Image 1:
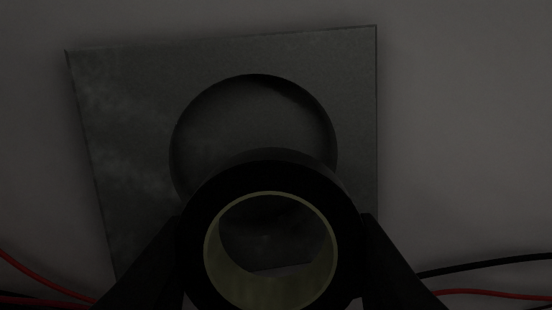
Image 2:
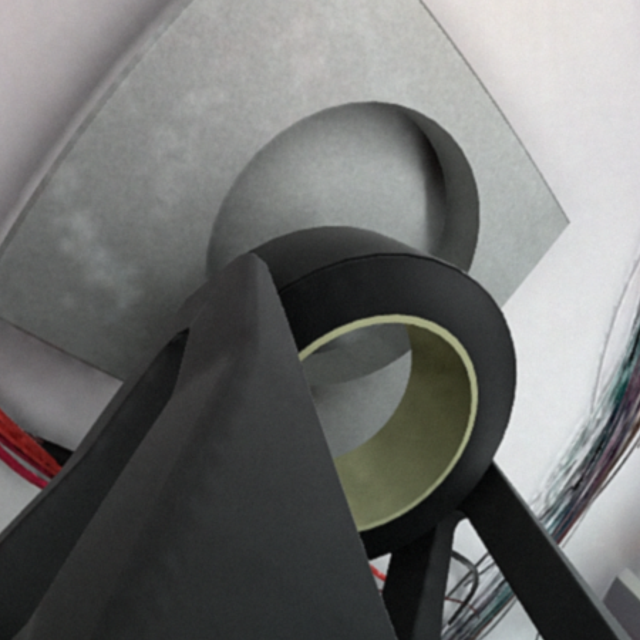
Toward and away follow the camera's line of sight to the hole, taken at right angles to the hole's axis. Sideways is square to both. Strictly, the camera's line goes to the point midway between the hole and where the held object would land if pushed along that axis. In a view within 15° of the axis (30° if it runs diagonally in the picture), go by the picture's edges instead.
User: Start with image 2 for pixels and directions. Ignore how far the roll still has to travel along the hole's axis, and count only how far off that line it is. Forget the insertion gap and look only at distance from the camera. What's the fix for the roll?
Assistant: Move it toward the camera.

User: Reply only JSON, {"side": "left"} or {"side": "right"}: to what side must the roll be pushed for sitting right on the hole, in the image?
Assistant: {"side": "right"}

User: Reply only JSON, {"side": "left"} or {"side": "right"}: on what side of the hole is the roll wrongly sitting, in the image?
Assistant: {"side": "left"}

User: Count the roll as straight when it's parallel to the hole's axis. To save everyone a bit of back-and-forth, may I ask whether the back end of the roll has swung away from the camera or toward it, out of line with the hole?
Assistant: Toward
